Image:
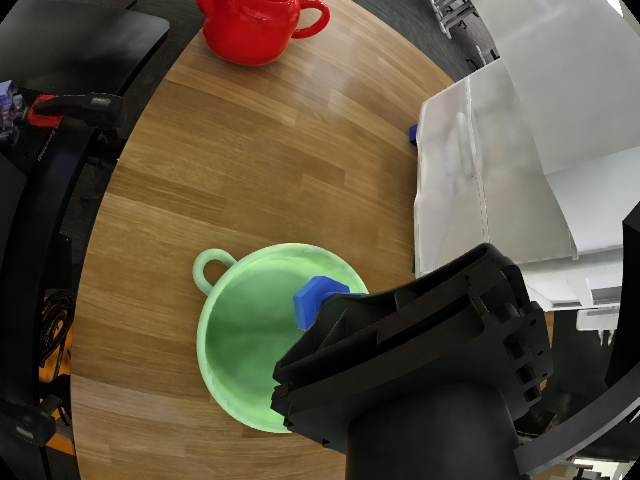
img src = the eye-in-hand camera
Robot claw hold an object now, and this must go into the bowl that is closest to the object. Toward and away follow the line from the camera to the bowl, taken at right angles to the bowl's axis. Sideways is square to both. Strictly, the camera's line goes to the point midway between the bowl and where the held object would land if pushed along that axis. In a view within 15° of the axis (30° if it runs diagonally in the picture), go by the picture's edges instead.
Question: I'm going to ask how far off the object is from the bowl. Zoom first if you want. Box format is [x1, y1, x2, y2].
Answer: [110, 80, 480, 450]
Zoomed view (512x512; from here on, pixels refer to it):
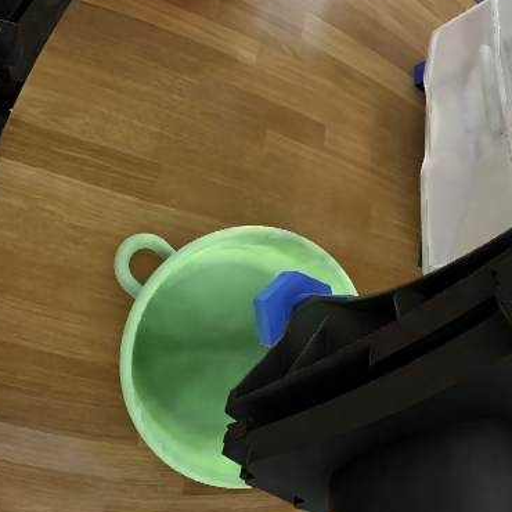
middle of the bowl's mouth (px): (264, 365)
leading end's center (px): (289, 313)
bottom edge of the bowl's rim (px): (232, 482)
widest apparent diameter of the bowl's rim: 251 px
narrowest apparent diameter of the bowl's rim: 229 px
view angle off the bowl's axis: 29°
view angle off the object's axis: 31°
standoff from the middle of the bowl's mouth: 0.0007 m
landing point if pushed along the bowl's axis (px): (288, 313)

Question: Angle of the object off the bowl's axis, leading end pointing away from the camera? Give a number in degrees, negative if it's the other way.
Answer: -1

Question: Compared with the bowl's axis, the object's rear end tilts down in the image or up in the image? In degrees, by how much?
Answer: 0°

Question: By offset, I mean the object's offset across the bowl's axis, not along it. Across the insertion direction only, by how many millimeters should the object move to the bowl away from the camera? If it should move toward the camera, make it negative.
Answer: -6.7 mm

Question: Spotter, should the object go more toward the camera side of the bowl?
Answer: Yes
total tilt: 1°
